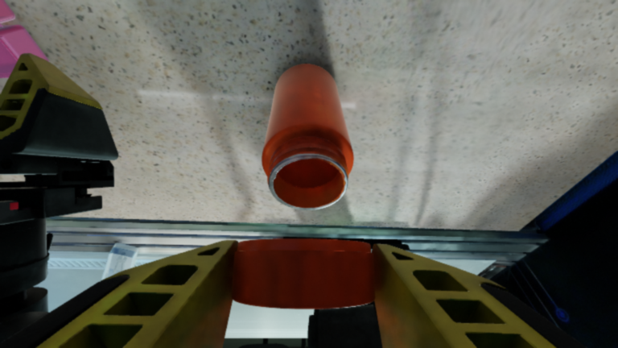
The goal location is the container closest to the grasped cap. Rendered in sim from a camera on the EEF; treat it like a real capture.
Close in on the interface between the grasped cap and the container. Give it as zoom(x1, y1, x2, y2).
zoom(180, 98, 430, 348)
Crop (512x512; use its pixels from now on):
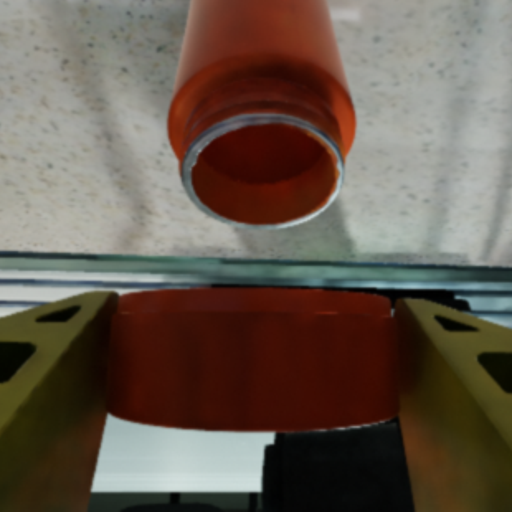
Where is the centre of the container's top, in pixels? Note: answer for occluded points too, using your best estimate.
(263, 180)
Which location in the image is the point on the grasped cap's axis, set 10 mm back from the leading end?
(254, 356)
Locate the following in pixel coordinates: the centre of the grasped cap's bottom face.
(255, 299)
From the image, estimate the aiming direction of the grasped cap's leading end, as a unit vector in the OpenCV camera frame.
[0.01, -0.94, 0.35]
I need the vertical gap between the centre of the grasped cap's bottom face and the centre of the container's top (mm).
36 mm
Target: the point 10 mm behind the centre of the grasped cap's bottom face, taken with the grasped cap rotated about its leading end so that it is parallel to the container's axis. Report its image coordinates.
(255, 351)
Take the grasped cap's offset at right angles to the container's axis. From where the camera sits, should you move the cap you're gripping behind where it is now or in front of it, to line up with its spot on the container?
Behind
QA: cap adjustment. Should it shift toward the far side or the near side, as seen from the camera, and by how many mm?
Far side, 6 mm
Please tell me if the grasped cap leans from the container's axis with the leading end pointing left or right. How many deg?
Right, 2°
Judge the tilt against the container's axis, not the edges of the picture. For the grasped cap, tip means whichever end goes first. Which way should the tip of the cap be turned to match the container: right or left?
Left
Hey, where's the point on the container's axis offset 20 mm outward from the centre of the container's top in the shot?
(264, 245)
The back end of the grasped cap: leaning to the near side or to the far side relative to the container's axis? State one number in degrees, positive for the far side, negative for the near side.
26
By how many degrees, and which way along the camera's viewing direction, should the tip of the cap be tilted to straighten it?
26° away from the camera
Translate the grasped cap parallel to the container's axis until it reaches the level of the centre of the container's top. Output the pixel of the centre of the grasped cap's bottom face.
(254, 164)
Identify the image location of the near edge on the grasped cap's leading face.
(250, 287)
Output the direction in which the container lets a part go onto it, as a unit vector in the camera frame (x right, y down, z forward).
[-0.02, -0.69, 0.72]
